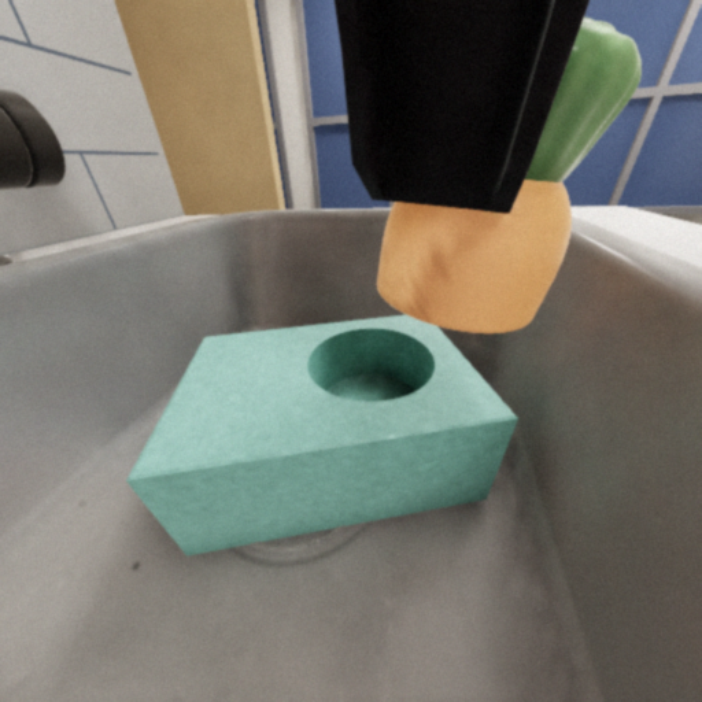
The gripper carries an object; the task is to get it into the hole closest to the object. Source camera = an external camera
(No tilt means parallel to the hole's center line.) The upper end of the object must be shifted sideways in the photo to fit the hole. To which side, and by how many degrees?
Left, 7.7°
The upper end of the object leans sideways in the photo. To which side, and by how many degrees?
Right, 7.7°
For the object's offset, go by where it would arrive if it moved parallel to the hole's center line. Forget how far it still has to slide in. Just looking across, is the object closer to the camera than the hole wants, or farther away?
closer
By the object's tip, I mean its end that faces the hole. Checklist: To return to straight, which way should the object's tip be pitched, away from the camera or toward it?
The tip should be pitched 1.5° toward the camera.
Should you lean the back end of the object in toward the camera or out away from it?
away
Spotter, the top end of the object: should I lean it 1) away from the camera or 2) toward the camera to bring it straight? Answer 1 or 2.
1
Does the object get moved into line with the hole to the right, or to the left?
left
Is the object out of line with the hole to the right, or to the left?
right
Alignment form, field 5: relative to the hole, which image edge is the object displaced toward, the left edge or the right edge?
Right edge
